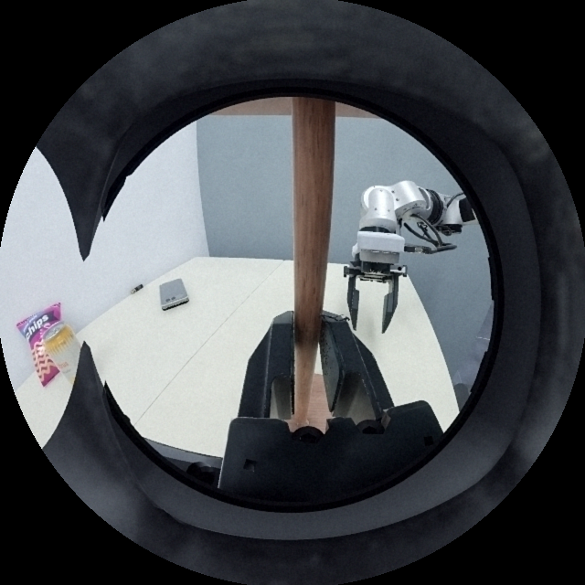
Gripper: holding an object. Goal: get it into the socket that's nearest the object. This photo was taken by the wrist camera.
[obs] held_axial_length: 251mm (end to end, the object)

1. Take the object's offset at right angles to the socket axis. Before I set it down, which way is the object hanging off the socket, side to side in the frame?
Left
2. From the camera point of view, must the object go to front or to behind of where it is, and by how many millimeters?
To front, 2.5 mm
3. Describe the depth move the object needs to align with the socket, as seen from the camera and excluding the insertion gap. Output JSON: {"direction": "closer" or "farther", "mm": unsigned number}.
{"direction": "closer", "mm": 2.5}
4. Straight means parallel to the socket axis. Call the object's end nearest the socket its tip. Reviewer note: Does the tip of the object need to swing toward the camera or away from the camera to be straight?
The tip needs to swing 10.5° toward the camera.
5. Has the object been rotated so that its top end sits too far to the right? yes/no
yes
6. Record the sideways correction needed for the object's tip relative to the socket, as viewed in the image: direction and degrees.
Right, 1.7°
